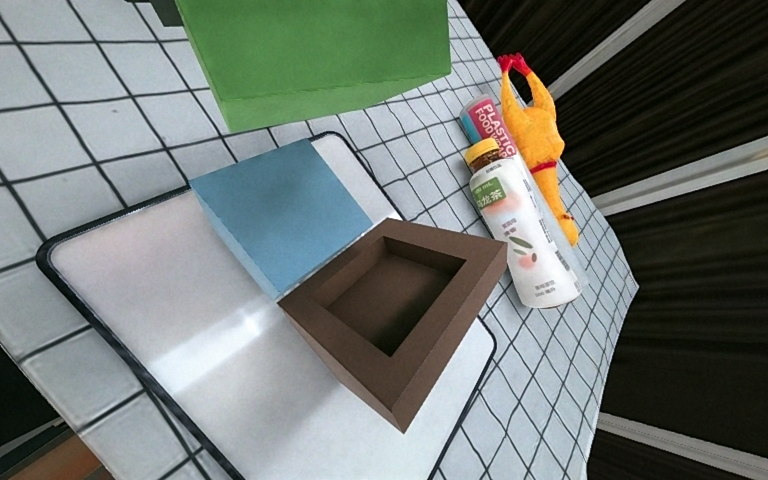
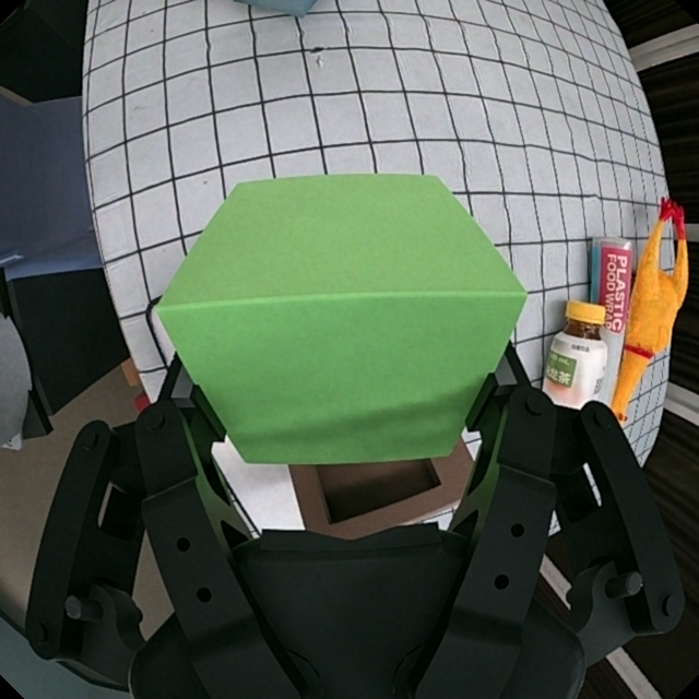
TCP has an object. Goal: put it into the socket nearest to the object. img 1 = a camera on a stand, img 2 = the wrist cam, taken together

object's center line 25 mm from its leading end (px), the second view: (342, 337)
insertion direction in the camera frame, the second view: [0.12, 0.61, 0.79]
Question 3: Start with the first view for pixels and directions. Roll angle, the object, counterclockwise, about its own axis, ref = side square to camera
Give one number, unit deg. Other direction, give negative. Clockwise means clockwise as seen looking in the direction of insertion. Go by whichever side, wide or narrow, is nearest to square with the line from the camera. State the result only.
+19.7
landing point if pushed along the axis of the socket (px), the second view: (364, 460)
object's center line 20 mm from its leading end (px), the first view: (307, 48)
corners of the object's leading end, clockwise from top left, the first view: (222, 106), (453, 73), (363, 109), (230, 134)
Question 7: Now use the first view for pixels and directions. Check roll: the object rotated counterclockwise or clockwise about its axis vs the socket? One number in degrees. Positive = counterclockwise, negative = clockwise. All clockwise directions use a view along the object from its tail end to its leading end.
-14.7
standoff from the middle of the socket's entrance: 99.6 mm
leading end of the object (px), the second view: (344, 381)
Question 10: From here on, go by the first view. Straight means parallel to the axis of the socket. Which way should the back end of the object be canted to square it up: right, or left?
It should be canted left.
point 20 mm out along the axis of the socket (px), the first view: (376, 254)
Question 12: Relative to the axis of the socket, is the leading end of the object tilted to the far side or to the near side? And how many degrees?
6.7° to the near side
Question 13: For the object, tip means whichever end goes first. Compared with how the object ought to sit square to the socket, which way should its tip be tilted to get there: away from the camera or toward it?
Away from the camera
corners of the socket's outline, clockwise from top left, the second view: (300, 425), (399, 391), (442, 484), (329, 525)
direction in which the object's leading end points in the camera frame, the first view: [0.20, 0.88, 0.43]
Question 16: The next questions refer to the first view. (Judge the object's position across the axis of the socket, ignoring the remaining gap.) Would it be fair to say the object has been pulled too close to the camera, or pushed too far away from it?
pulled
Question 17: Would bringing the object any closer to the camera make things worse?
Yes
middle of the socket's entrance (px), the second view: (367, 454)
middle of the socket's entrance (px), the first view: (385, 278)
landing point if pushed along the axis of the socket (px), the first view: (385, 283)
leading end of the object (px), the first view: (324, 109)
